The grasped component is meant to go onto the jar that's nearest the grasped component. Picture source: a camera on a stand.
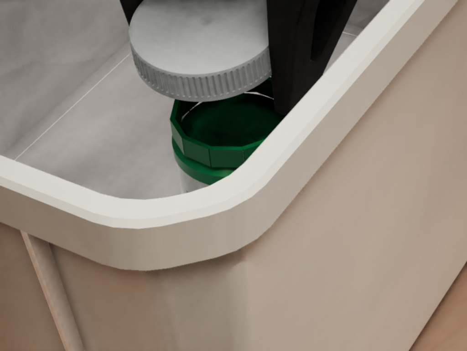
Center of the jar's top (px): [233, 109]
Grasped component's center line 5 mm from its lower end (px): [208, 32]
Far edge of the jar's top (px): [229, 71]
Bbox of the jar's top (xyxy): [170, 71, 296, 150]
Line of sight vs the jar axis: 52.1°
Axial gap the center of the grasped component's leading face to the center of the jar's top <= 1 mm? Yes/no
No
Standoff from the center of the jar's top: 21.4 mm
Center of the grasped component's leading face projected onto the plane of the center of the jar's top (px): [218, 110]
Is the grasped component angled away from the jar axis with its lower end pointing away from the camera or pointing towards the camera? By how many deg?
Away, 6.4°
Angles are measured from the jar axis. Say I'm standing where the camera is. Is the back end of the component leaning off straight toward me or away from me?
Toward
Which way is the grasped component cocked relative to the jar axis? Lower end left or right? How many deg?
Right, 3.2°
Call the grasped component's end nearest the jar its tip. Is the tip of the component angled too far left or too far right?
Too far right
